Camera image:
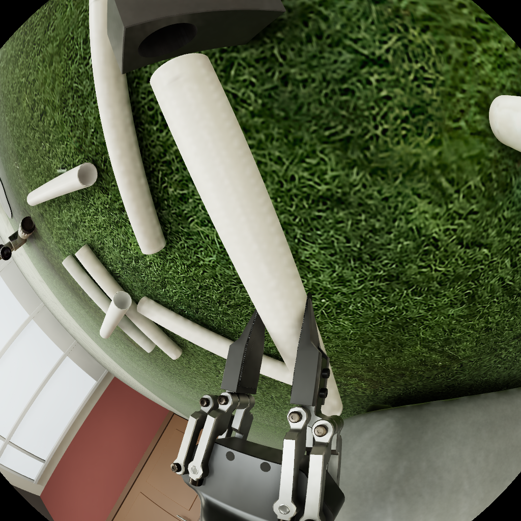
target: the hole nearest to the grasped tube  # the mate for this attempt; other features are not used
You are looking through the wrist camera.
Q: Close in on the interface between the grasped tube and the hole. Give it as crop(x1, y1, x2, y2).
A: crop(30, 10, 300, 280)
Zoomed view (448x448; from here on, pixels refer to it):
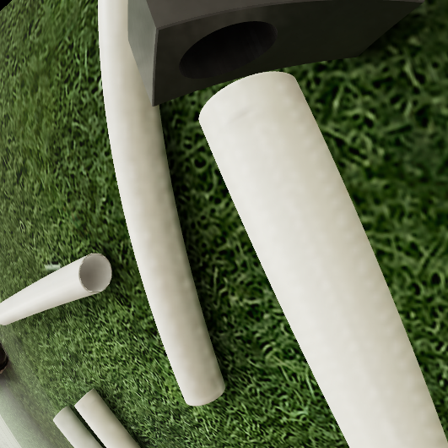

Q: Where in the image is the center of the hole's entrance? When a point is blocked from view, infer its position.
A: (228, 51)

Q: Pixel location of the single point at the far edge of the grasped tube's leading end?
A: (255, 118)

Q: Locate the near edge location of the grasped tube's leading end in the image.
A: (238, 79)

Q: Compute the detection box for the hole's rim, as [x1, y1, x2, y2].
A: [178, 21, 277, 78]

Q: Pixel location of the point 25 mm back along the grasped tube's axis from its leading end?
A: (278, 169)

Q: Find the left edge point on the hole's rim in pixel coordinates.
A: (180, 73)

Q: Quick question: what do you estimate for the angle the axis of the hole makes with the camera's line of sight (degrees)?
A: 61

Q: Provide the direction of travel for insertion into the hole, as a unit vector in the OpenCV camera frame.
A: [-0.34, -0.80, -0.50]

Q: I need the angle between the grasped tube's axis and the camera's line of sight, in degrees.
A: 62

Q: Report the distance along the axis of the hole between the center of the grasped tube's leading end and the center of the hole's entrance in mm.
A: 20 mm

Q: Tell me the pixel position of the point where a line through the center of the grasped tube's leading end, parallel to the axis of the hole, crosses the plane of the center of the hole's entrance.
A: (226, 51)

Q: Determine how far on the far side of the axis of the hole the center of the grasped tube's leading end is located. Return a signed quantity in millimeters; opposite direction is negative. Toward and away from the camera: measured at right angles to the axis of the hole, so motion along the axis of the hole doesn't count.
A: -1

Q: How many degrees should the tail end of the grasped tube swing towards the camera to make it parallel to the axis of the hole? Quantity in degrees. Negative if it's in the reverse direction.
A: -6

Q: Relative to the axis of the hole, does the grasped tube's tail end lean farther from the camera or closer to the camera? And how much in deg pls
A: 6 degrees closer
